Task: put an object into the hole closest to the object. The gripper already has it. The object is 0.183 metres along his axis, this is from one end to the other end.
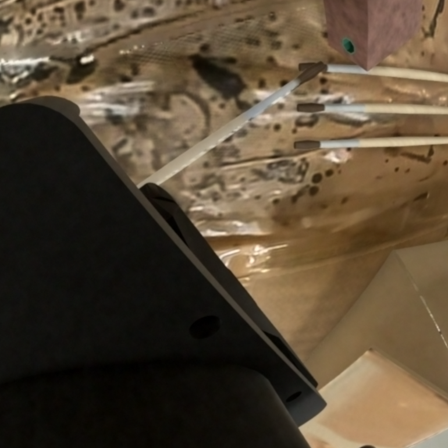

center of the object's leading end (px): (322, 64)
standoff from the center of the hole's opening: 12.7 mm
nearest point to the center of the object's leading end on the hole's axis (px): (329, 58)
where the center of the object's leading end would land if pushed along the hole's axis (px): (340, 52)
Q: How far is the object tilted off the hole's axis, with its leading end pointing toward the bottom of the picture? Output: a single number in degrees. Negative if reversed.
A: -1
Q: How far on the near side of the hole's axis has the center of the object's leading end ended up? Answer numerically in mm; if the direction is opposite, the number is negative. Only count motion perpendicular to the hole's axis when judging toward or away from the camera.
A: -8.9
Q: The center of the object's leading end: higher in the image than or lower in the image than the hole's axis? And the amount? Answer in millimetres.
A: lower, 0.3 mm
